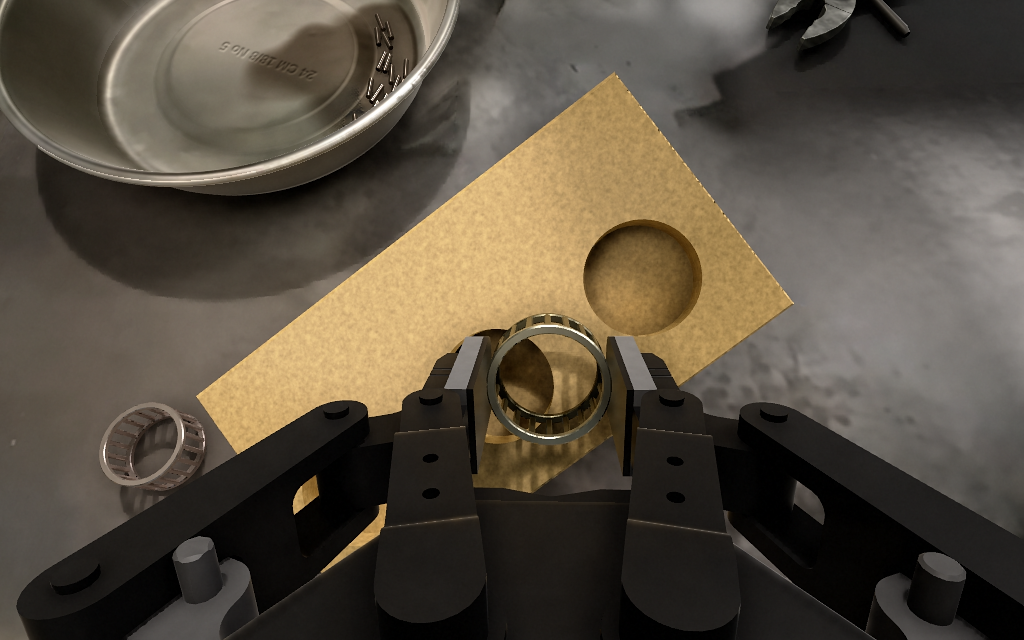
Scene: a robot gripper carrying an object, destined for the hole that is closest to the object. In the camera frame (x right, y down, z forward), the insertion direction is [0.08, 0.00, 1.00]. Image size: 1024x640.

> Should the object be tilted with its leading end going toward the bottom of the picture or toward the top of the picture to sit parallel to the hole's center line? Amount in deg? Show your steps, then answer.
Leading end at (548, 368)
10 mm back along its center line: (548, 377)
If it were straight, that would be at (547, 371)
The difference has a component of 6.7 px toward the bottom of the picture
At about 3.58 px/mm, that's 6.7 / 3.58 = 1.9 mm
Its tail end leans asin(1.9 / 10) = 11° that way, so its leading end points toward the top of the picture
Final answer: down, 11 degrees

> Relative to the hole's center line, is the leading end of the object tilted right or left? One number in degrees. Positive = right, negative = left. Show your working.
Leading end at (548, 368)
10 mm back along its center line: (548, 377)
If it were straight, that would be at (547, 371)
The difference has a component of 0.7 px right
At about 3.59 px/mm, that's 0.7 / 3.59 = 0.2 mm
Its tail end leans asin(0.2 / 10) = 1° that way, so its leading end points left
Final answer: -1

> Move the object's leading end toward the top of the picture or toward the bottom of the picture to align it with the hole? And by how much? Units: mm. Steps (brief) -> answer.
Leading end at (548, 368), hole at (496, 386)
Gap along the axis ≈ 3.8 mm
Pushed straight in, it lands at (548, 366)
Its miss has a component of 19.8 px toward the top of the picture
Scale that way ≈ 3.28 px/mm
Offset = 19.8 / 3.28 = 6.0 mm
Final answer: down, 6.0 mm

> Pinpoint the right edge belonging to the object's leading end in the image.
(604, 368)

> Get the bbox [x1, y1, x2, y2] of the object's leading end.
[492, 313, 604, 420]

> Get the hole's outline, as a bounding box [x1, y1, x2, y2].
[440, 329, 553, 443]

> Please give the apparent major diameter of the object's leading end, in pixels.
113 px

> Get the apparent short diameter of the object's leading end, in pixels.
108 px

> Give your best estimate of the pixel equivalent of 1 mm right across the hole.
3.2
